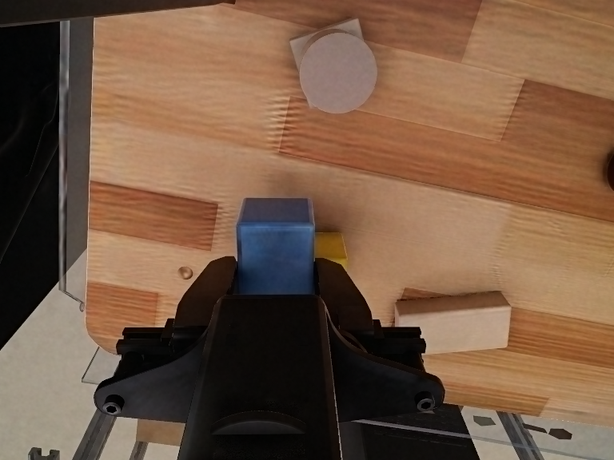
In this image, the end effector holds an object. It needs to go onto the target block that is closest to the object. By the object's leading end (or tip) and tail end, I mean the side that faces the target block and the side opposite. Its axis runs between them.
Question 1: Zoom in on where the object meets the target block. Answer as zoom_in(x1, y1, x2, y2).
zoom_in(160, 130, 400, 370)
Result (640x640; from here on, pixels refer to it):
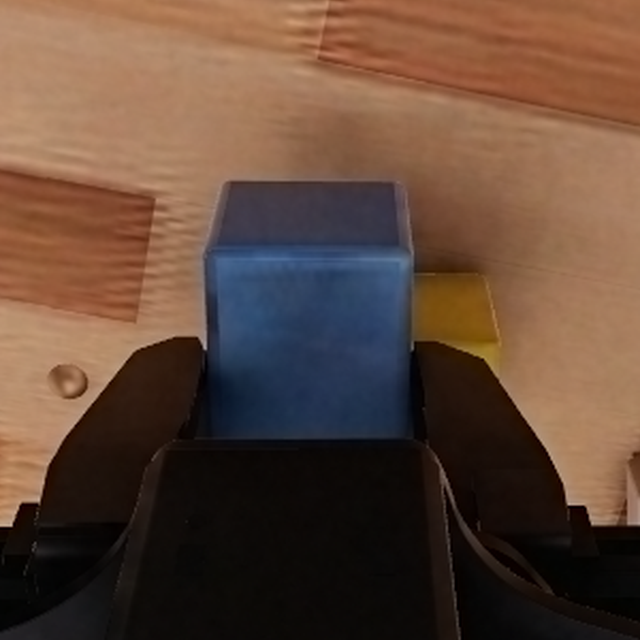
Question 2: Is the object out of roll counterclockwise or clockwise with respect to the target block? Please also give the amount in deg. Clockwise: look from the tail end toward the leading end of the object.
0°
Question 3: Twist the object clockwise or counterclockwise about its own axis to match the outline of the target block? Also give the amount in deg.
0°
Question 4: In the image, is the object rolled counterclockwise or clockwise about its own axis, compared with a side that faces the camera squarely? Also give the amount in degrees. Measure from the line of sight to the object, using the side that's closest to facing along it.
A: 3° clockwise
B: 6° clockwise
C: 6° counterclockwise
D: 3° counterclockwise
D
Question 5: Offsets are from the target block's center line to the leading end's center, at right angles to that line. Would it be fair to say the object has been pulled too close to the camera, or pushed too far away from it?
pulled
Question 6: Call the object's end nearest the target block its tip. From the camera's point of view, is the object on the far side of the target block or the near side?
The near side
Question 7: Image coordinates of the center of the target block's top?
(416, 414)
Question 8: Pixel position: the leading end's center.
(313, 347)
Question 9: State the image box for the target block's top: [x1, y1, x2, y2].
[336, 340, 501, 485]
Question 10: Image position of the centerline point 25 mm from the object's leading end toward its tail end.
(309, 426)
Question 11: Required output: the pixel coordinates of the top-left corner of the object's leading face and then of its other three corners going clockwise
(219, 176), (405, 178), (396, 497), (231, 497)
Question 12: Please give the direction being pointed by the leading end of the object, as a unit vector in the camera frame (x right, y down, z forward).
[-0.03, -0.42, 0.91]
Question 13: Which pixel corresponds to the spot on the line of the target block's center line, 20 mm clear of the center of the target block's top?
(421, 477)
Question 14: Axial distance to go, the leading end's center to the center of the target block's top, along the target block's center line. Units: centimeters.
1.2 cm
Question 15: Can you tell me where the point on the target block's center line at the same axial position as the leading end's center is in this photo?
(419, 451)
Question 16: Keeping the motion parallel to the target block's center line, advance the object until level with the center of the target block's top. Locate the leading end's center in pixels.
(315, 313)
